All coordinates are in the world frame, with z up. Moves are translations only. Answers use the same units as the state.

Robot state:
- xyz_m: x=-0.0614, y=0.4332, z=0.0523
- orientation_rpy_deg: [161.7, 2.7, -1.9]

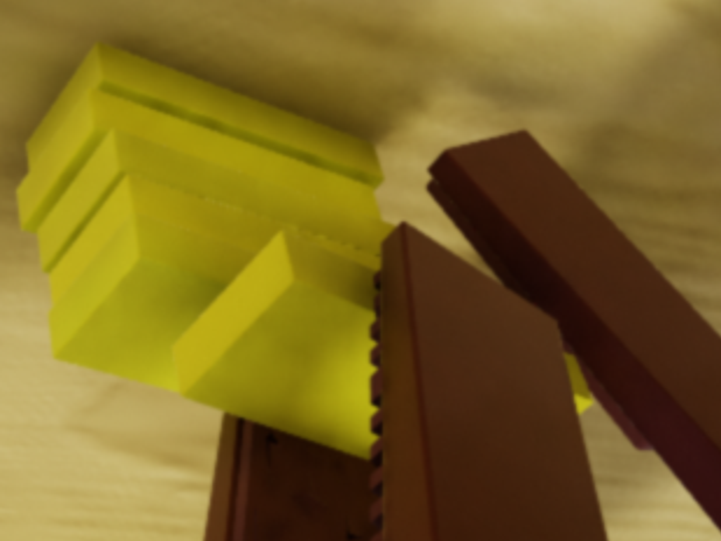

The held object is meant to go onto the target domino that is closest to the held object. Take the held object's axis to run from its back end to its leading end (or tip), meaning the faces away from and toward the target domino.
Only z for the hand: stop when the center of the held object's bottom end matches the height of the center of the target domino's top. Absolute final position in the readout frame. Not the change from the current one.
x=-0.0614, y=0.4332, z=0.0407
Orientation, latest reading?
[161.7, 2.7, -1.9]
